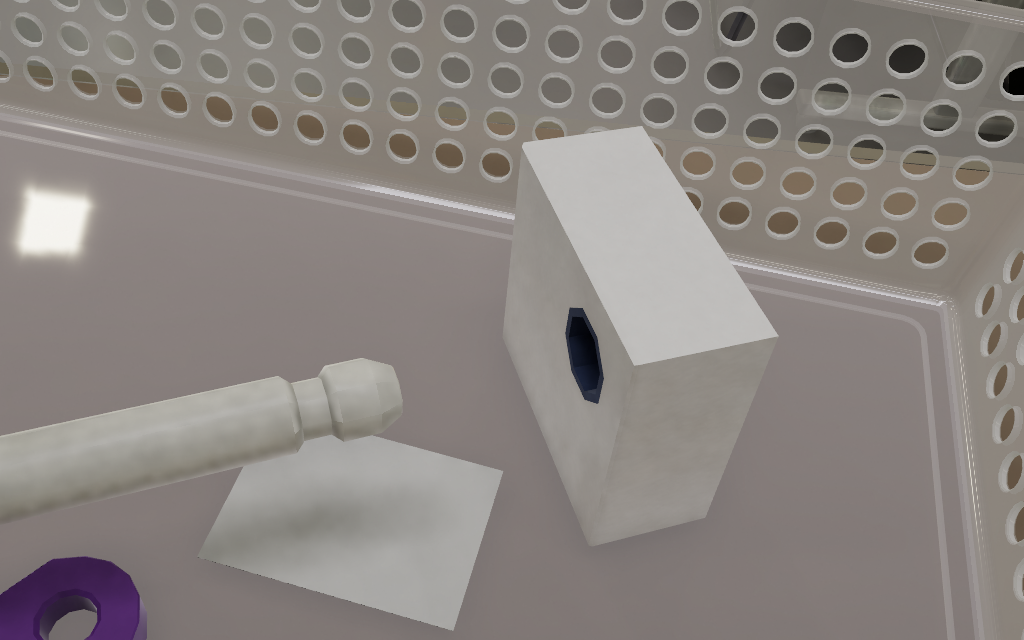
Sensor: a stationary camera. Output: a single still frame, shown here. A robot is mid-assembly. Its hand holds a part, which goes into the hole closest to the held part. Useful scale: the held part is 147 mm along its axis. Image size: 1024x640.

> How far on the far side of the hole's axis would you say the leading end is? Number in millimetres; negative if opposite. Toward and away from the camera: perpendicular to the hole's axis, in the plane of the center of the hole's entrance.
-5.6
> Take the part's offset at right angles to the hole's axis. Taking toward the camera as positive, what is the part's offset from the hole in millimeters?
5.6 mm
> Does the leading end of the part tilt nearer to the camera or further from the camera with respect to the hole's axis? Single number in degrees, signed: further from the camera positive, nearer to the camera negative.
+3
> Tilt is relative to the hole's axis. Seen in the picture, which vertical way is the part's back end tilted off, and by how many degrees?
Down, 2°
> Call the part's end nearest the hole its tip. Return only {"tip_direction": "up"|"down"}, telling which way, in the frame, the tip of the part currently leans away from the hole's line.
{"tip_direction": "up"}
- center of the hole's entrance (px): [583, 355]
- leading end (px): [395, 389]
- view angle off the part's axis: 79°
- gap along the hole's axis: 34.7 mm
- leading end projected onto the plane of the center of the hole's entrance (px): [593, 349]
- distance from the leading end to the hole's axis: 5.6 mm
